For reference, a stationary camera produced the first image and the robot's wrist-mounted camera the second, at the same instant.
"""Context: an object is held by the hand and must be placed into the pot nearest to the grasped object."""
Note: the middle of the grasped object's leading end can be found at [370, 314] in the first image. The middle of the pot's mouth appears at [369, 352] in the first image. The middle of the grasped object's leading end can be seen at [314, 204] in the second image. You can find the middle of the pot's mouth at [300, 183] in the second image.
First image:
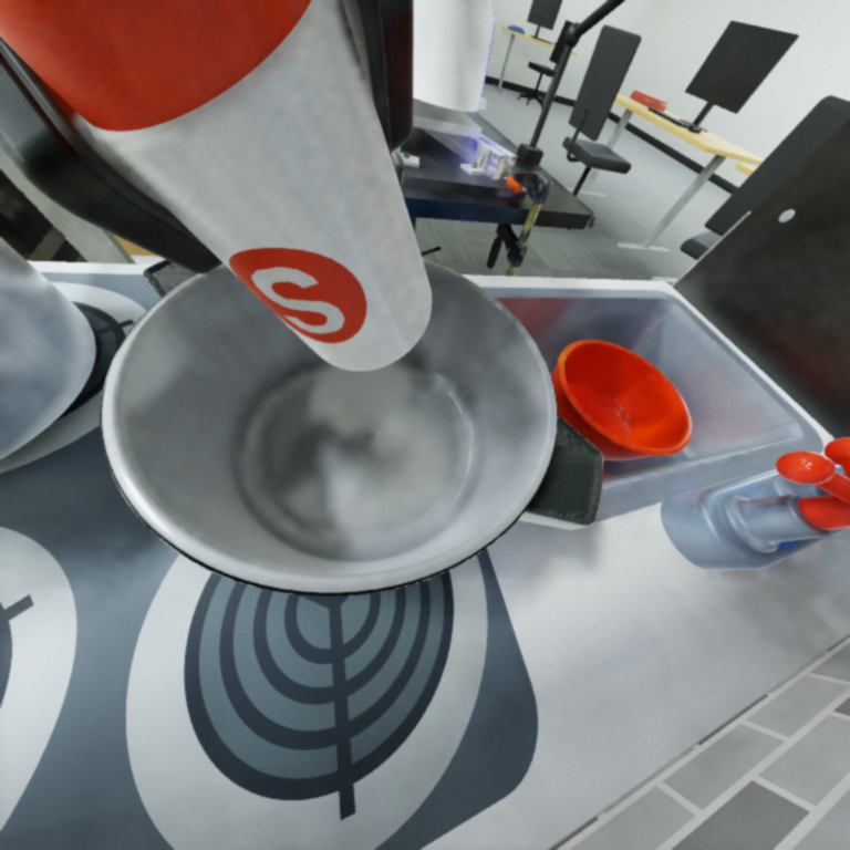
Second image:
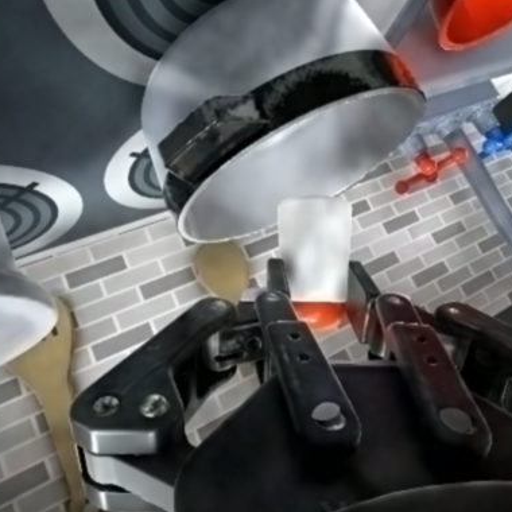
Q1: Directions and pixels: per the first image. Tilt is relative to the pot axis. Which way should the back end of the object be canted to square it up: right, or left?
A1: It should be canted right.
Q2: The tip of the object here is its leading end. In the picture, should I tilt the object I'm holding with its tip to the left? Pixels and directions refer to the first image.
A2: Yes
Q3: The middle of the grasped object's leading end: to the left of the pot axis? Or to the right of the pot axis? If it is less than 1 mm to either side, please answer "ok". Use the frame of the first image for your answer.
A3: ok
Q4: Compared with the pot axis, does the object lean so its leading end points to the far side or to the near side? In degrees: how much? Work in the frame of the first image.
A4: 15° to the far side
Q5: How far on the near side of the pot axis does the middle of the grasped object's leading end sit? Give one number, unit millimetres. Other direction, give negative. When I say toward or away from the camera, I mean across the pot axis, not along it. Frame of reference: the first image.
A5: -1.6
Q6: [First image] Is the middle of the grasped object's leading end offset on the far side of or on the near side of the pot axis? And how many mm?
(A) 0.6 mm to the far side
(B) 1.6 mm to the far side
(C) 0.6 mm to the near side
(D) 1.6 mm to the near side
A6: B
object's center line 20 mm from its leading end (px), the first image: [329, 249]
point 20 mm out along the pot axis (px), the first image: [368, 292]
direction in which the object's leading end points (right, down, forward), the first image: [0.18, 0.22, 0.96]
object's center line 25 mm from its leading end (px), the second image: [313, 256]
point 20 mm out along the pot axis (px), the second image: [319, 219]
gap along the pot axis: 12.6 mm
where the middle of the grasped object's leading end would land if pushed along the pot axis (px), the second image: [302, 181]
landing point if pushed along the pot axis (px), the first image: [370, 349]
